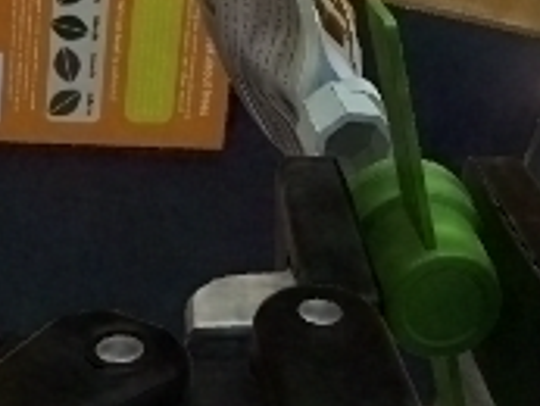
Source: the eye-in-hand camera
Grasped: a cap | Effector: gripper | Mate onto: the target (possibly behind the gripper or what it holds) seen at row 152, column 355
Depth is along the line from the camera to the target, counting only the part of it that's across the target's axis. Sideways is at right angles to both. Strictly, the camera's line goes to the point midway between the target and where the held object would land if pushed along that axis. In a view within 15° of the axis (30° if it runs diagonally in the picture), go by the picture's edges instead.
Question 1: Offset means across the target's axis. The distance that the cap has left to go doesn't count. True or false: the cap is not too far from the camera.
True

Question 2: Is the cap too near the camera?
Yes

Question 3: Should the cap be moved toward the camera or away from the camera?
away from the camera
